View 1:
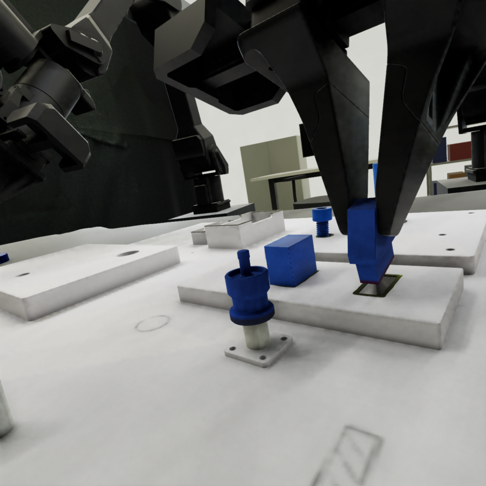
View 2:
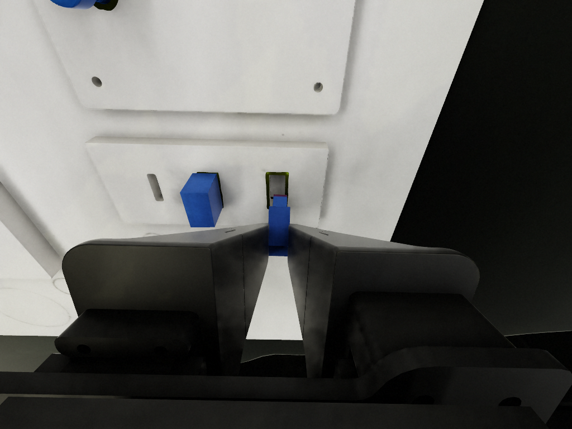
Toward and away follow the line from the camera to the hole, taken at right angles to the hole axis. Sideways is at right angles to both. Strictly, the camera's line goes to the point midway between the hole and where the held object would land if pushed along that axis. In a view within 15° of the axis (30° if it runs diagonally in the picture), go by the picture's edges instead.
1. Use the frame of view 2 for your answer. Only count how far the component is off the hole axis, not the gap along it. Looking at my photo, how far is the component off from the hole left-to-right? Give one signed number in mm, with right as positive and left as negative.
+1.9 mm

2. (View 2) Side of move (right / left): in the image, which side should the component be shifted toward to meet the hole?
Left

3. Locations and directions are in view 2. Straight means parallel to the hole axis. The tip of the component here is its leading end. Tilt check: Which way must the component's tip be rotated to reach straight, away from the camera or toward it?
The tip must be rotated 15° away from the camera.

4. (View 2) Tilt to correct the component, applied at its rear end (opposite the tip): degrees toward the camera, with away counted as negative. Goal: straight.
15°

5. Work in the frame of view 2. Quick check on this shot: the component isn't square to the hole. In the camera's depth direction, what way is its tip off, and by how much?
Toward the camera, 15°

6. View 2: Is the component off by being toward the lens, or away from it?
Away from the lens, 4.1 mm.
